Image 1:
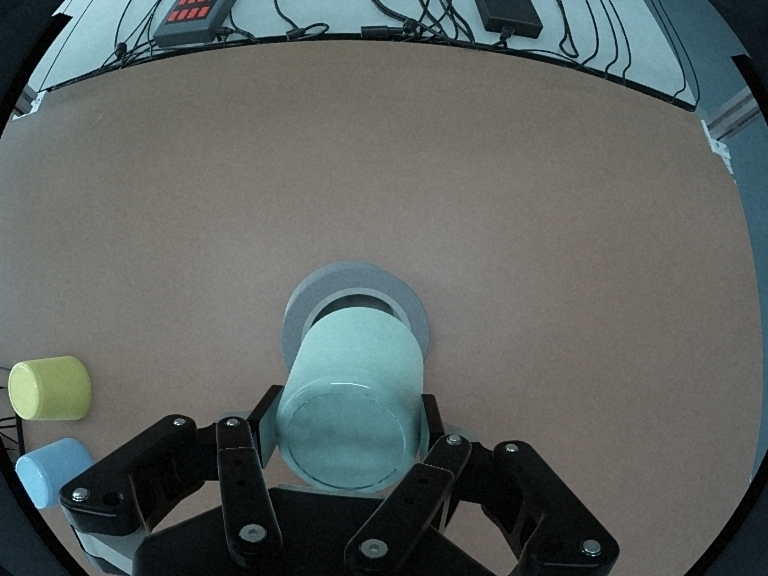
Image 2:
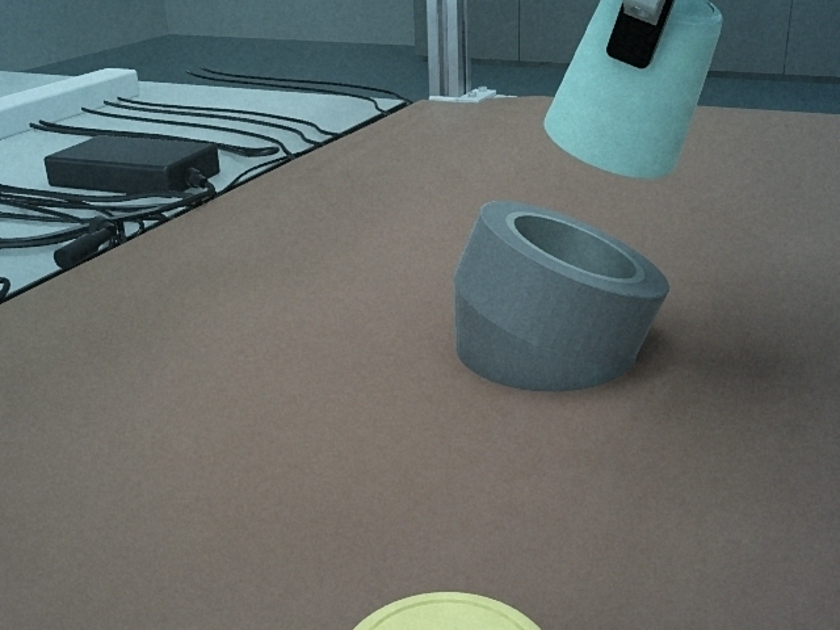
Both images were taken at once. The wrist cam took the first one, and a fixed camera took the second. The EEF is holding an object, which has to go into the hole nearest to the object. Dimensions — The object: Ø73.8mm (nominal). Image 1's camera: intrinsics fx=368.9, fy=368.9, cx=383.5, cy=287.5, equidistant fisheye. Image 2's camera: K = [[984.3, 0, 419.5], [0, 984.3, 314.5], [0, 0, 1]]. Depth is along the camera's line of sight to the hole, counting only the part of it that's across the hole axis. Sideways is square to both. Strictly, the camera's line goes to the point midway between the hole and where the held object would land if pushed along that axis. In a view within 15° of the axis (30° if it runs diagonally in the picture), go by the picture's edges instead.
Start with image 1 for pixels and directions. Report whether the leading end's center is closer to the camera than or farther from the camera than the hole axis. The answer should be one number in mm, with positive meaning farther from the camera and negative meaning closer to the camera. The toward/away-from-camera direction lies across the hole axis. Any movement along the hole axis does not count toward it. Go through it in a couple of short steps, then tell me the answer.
Image 1: leading end at (360, 368), hole at (357, 342)
Image 2: leading end at (610, 142), hole at (575, 245)
Let g be the gap along the axis, d the offset away from image 1's camera, and s the offset to the right in image 1
s ≈ -5.0 mm
In image 1 it looks 14.3 mm out along the axis: 0.35 g + 0.94 d + 0.02 s = 14.3
In image 2 it looks 57.6 mm out along the axis: 0.96 g + 0.06 d + 0.26 s = 57.6
Solving: g = 61.8 mm, d = -7.7 mm
Answer: -7.7

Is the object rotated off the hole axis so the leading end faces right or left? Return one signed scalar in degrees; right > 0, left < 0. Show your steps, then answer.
Leading end at (360, 368)
50 mm back along its center line: (352, 408)
If it were straight, that would be at (376, 409)
The difference has a component of 22.0 px left
At about 2.16 px/mm, that's 22.0 / 2.16 = 10.2 mm
Its back end leans asin(10.2 / 50) = 12° that way, so its leading end points right
Answer: 12

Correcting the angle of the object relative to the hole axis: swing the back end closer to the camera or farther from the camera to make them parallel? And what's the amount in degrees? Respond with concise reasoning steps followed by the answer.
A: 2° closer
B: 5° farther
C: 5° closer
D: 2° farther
Leading end at (360, 368)
50 mm back along its center line: (352, 408)
If it were straight, that would be at (376, 409)
The difference has a component of 8.6 px closer to the camera
At about 1.86 px/mm, that's 8.6 / 1.86 = 4.6 mm
Its back end leans asin(4.6 / 50) = 5° that way, so its leading end points farther from the camera
Answer: B

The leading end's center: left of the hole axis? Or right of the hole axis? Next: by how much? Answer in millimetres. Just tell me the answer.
5.0 mm left

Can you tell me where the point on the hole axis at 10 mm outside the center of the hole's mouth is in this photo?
(359, 347)

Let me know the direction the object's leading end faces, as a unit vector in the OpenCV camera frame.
[0.01, -0.17, 0.99]

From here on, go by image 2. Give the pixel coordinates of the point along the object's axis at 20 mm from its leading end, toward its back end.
(623, 108)

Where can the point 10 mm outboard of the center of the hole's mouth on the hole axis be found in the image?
(582, 230)

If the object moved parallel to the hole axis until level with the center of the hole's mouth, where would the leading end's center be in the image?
(563, 244)

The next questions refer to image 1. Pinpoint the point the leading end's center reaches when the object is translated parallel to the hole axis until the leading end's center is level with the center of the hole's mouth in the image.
(347, 336)

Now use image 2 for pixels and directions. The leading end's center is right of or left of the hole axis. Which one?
Left

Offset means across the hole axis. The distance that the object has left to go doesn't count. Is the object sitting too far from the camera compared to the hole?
No

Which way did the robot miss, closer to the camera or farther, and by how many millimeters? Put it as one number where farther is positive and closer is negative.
-6.6 mm

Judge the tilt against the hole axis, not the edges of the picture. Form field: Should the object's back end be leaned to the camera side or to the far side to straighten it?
The back end should be leaned 13° to the far side.

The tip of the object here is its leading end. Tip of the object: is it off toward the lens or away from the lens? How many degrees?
Away from the lens, 13°
